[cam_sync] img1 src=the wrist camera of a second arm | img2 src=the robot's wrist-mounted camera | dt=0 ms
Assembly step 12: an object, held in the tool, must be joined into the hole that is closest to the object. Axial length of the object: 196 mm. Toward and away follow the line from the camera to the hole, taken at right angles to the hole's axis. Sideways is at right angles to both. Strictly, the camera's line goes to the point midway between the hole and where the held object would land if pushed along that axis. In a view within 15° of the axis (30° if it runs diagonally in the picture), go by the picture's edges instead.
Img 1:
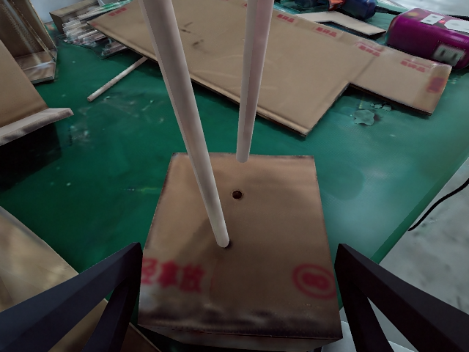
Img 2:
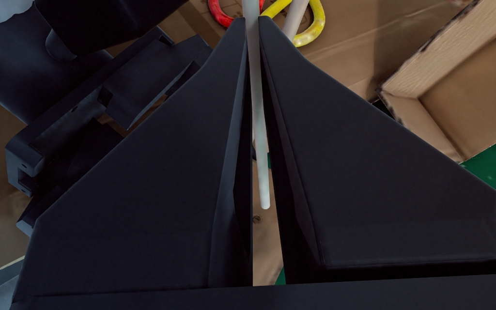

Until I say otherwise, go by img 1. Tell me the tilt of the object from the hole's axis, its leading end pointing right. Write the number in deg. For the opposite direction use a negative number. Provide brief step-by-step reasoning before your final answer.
Leading end at [242, 158]
50 mm back along its center line: [255, 40]
If it were straight, that would be at [241, 5]
The difference has a component of 12.1 px right
At about 4.71 px/mm, that's 12.1 / 4.71 = 2.6 mm
Its rear end leans asin(2.6 / 50) = 3° that way, so its leading end points left
=> -3
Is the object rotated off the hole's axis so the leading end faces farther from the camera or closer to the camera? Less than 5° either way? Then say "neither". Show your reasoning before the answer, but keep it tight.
If it were straight, the object would be seen about 43° from end-on
It's seen about 28° from end-on
Its rear end leans 43 - 28 = 15° closer to the camera, so its leading end points farther from the camera
=> Farther
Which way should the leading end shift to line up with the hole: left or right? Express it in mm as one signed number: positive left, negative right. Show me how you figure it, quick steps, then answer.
Leading end at [242, 158], hole at [237, 194]
Gap along the axis ≈ 22.9 mm
Pushed straight in, it lands at [242, 193]
Its miss has a component of 5.3 px right
Scale that way ≈ 2.26 px/mm
Offset = 5.3 / 2.26 = 2.3 mm
=> +2.3
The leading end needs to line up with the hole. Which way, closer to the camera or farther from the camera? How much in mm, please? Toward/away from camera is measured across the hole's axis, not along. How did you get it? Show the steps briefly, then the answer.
Img 1: leading end at [242, 158], hole at [237, 194]
Img 2: leading end at [265, 205], hole at [256, 218]
Let g be the gap along the axis, d the offset away from img 1's camera, and s the offset to the right in img 1
s ≈ 2.3 mm
In img 1 it looks 13.7 mm out along the axis: 0.58 g + 0.82 d - 0.01 s = 13.7
In img 2 it looks 0.7 mm across the axis (right is positive): 1.0 d + 0.02 s = 0.7
Solving: g = 22.7 mm, d = 0.7 mm
=> Closer, 0.7 mm
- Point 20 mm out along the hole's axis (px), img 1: [236, 164]
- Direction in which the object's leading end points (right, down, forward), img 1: [-0.03, 0.41, 0.91]
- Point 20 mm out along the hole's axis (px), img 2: [264, 203]
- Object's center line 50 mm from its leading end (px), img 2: [260, 143]
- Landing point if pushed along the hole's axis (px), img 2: [256, 222]
